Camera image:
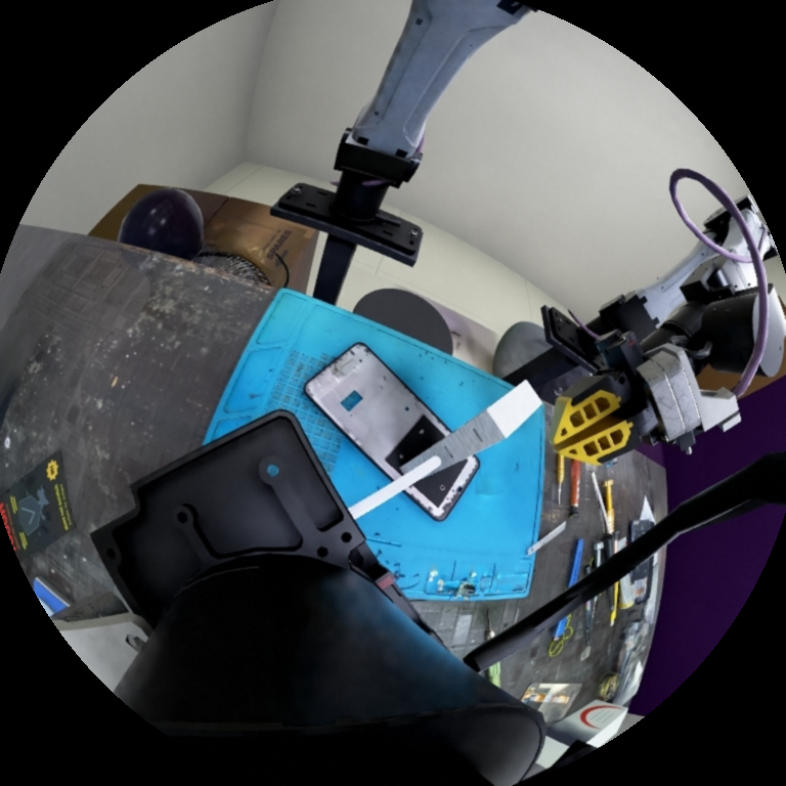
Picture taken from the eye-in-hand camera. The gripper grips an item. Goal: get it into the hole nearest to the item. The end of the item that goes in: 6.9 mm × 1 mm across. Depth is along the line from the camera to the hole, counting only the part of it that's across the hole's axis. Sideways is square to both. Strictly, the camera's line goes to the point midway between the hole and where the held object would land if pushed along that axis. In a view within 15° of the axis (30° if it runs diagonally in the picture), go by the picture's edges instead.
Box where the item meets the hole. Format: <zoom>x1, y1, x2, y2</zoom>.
<zoom>390, 400, 500, 510</zoom>
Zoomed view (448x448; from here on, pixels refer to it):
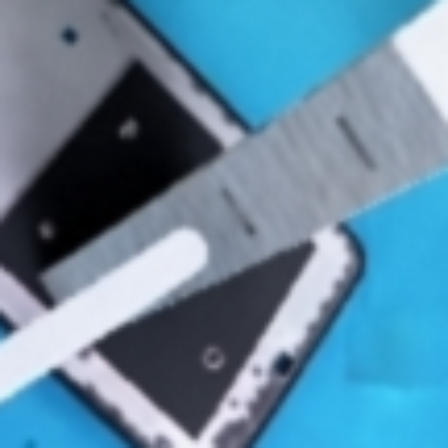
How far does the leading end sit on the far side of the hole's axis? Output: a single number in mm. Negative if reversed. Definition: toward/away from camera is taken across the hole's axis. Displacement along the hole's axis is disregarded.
3.4
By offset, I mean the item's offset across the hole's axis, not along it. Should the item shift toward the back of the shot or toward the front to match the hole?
Toward the front
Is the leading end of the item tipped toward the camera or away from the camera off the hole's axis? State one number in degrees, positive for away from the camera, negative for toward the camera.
-10
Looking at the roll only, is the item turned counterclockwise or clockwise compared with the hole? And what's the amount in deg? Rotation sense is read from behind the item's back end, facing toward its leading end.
Unclear from this view: somewhere between 13 degrees clockwise and 25 degrees counterclockwise. A closer look or another angle would help.
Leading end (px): (202, 239)
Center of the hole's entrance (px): (238, 212)
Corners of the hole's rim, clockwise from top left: (220, 191), (226, 187), (256, 232), (250, 235)
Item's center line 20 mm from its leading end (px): (90, 314)
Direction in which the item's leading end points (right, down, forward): [0.83, -0.44, 0.34]
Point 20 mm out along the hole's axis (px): (138, 284)
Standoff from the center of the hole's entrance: 5.6 mm
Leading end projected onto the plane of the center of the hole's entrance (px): (229, 220)
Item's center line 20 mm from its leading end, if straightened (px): (99, 313)
